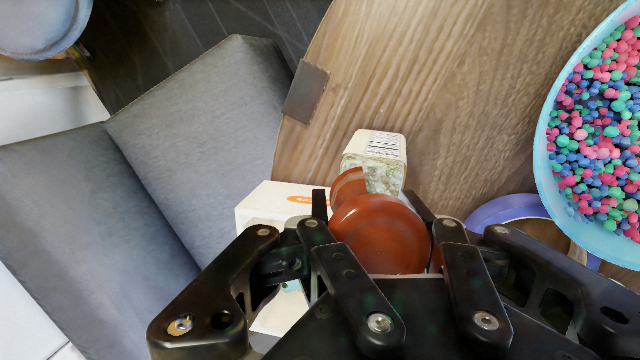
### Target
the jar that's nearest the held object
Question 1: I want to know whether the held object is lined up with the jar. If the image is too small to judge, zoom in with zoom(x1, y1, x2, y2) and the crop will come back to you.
zoom(290, 120, 480, 310)
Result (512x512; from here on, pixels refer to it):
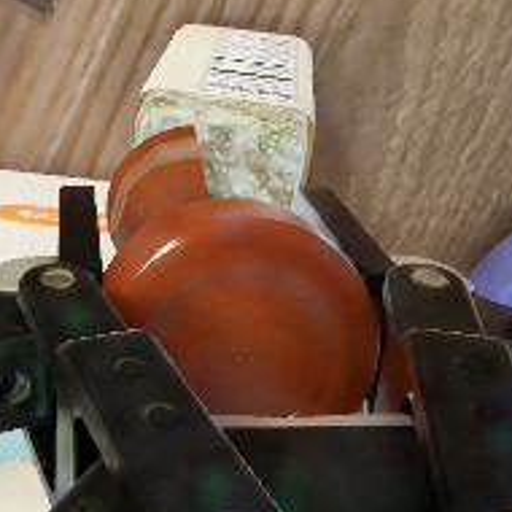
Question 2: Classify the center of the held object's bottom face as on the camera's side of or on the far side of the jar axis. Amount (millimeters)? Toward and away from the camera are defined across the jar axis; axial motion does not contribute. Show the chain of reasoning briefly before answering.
Leading end at (222, 325), jar at (198, 237)
Gap along the axis ≈ 36.3 mm
Pushed straight on, it lands at (236, 228)
Its miss has a component of 16.1 px towards the camera
Scale that way ≈ 4.31 px/mm
Offset = 16.1 / 4.31 = 3.7 mm
Final answer: 3.7 mm to the camera's side
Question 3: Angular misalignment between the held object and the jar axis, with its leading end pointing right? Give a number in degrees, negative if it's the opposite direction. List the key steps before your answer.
Leading end at (222, 325)
10 mm back along its center line: (234, 352)
If it were straight, that would be at (217, 359)
The difference has a component of 16.1 px right
At about 6.56 px/mm, that's 16.1 / 6.56 = 2.5 mm
Its tail end leans asin(2.5 / 10) = 14° that way, so its leading end points left
Final answer: -14
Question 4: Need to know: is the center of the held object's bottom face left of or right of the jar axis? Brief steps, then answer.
Leading end at (222, 325), jar at (198, 237)
Gap along the axis ≈ 36.3 mm
Pushed straight on, it lands at (236, 228)
Its miss has a component of 35.6 px right
Scale that way ≈ 4.91 px/mm
Offset = 35.6 / 4.91 = 7.3 mm
Final answer: right
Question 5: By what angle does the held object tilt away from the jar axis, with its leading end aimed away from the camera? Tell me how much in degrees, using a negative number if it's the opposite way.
11
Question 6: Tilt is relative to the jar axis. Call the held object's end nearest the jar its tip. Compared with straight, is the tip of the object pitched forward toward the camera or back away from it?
The tip is pitched back away from the camera.
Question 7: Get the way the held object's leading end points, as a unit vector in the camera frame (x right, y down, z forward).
[-0.04, -0.24, 0.97]
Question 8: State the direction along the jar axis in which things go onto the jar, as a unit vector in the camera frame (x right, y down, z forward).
[0.23, -0.37, 0.90]
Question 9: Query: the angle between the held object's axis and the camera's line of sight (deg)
27
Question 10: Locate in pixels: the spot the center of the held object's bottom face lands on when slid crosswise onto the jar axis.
(176, 333)
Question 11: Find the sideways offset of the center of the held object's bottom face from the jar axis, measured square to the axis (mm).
8.2
